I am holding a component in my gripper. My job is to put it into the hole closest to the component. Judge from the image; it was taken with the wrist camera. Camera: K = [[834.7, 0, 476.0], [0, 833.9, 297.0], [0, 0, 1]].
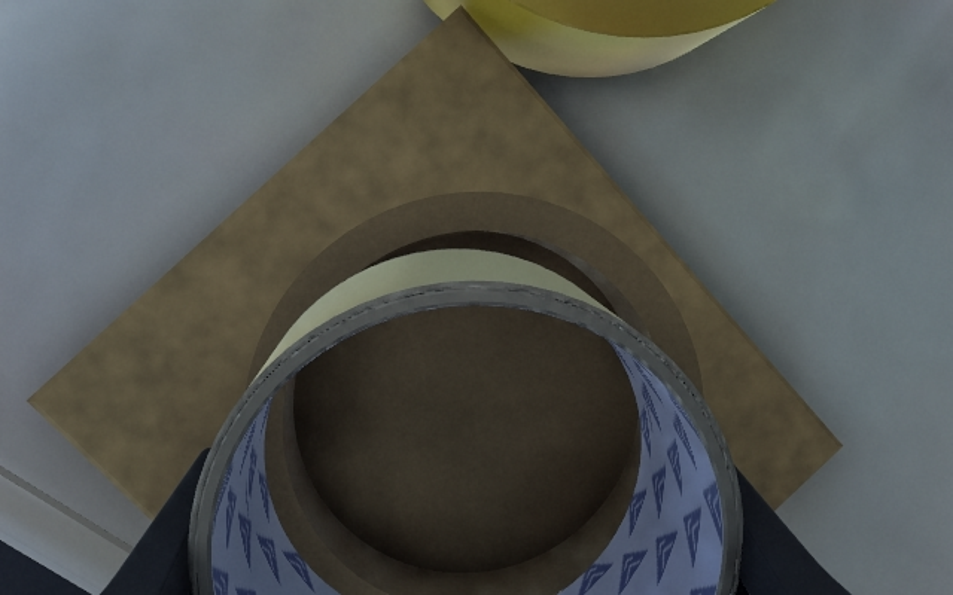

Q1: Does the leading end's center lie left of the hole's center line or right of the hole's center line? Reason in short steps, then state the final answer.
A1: Leading end at (456,452), hole at (480,425)
Gap along the axis ≈ 17.5 mm
Pushed straight in, it lands at (449,431)
Its miss has a component of 31.2 px left
Scale that way ≈ 4.47 px/mm
Offset = 31.2 / 4.47 = 7.0 mm
So: left

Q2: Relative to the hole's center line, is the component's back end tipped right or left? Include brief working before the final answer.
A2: Leading end at (456,452)
30 mm back along its center line: (466,514)
If it were straight, that would be at (471,500)
The difference has a component of 5.3 px left
At about 6.0 px/mm, that's 5.3 / 6.0 = 0.9 mm
Its back end leans asin(0.9 / 30) = 2° that way, so its leading end points right
So: left

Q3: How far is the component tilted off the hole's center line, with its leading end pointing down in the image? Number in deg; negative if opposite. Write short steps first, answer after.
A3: Leading end at (456,452)
30 mm back along its center line: (466,514)
If it were straight, that would be at (471,500)
The difference has a component of 14.1 px down in the image
At about 5.87 px/mm, that's 14.1 / 5.87 = 2.4 mm
Its back end leans asin(2.4 / 30) = 5° that way, so its leading end points up in the image
So: -5

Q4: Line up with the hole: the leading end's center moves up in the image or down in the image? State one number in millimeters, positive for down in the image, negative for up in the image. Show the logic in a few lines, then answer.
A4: Leading end at (456,452), hole at (480,425)
Gap along the axis ≈ 17.5 mm
Pushed straight in, it lands at (449,431)
Its miss has a component of 5.7 px down in the image
Scale that way ≈ 4.41 px/mm
Offset = 5.7 / 4.41 = 1.3 mm
So: -1.3

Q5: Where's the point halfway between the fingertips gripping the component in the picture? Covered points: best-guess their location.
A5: (462,462)

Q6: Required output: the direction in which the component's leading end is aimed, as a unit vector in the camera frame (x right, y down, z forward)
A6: [-0.08, -0.16, 0.98]

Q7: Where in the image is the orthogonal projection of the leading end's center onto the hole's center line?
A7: (490,445)

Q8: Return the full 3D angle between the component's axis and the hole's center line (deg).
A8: 5°

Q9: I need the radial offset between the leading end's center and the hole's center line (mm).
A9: 7.1 mm
